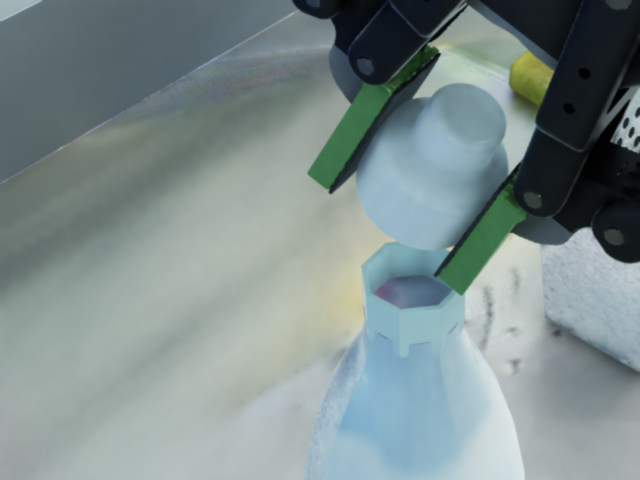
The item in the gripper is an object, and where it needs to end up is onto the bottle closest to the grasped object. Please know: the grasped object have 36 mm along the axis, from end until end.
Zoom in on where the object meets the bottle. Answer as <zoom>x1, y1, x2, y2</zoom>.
<zoom>220, 0, 570, 350</zoom>
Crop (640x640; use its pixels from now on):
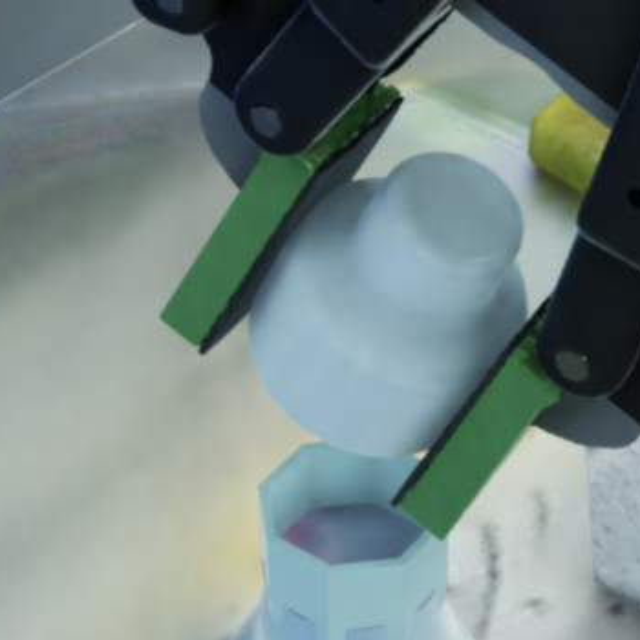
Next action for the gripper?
Swing the object's rear end 19° left and 16° farther from the camera, pivoting on its leading end. Move the object 1.5 mm left and 3.2 mm closer to the camera. Then slide it straight on.
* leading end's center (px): (362, 354)
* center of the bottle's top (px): (352, 501)
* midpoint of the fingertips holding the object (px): (344, 381)
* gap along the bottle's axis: 26.7 mm
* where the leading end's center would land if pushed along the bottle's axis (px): (362, 486)
